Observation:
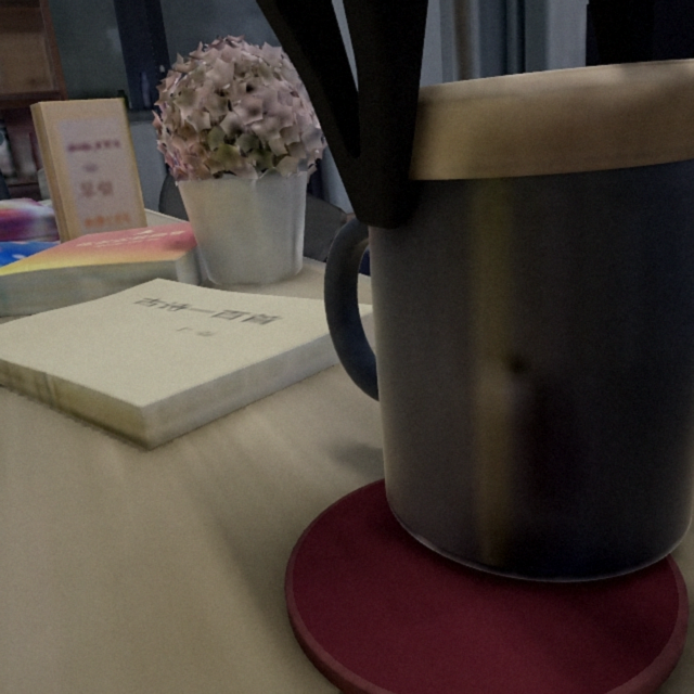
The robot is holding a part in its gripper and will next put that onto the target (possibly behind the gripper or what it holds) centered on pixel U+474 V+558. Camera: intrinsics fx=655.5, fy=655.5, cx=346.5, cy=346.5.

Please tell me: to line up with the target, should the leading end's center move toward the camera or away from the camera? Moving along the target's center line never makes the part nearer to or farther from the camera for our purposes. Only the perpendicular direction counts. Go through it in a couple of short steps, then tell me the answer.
Leading end at (529, 489), target at (474, 558)
Gap along the axis ≈ 1.8 mm
Pushed straight on, it lands at (529, 494)
Its miss has a component of 65.6 px away from the camera
Scale that way ≈ 2.19 px/mm
Offset = 65.6 / 2.19 = 30.0 mm
Answer: Toward
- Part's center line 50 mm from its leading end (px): (529, 317)
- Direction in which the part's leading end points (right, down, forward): [0.09, 0.95, 0.31]
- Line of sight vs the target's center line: 54°
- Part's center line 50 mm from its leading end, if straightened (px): (529, 317)
